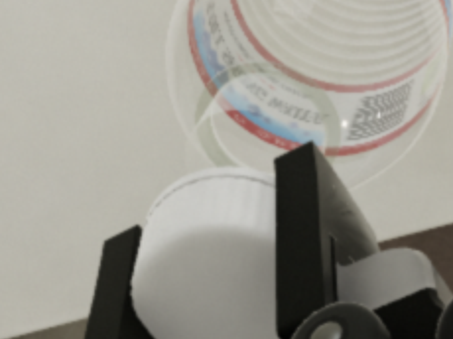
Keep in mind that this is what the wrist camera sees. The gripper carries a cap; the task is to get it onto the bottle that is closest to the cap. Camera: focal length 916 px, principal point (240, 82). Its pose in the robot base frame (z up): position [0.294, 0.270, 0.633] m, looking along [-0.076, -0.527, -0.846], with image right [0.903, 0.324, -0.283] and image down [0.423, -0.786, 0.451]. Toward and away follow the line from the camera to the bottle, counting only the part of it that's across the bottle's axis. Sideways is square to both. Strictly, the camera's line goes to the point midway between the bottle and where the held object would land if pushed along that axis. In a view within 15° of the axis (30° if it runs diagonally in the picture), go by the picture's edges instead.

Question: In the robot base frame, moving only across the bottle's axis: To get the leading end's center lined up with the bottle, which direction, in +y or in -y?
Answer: -y
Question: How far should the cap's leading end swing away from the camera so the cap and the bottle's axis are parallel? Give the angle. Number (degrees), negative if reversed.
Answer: -7
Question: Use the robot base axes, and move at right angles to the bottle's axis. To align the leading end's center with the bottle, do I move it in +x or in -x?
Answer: -x
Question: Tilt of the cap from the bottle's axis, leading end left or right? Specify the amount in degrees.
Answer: Left, 11°
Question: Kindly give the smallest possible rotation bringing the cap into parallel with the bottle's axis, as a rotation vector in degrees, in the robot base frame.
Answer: [6, -11, 0]
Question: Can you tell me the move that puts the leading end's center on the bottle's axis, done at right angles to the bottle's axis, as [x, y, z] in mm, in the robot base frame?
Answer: [-3.7, -4.7, 0.0]
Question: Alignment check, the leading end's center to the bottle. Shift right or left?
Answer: Left
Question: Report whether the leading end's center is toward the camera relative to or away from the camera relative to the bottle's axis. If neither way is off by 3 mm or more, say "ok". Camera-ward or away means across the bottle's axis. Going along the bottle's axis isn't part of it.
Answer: Toward
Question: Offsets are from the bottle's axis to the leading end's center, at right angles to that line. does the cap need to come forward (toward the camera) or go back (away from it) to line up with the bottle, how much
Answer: back, 4.8 mm
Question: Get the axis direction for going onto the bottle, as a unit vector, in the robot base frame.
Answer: [0.00, 0.00, -1.00]
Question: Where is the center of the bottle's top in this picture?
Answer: (265, 131)
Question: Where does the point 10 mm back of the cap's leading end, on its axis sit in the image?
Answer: (227, 283)
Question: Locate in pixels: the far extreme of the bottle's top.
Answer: (239, 185)
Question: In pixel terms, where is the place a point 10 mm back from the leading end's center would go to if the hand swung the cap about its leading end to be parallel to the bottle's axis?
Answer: (212, 283)
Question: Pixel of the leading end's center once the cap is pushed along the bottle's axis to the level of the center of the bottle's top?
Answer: (291, 121)
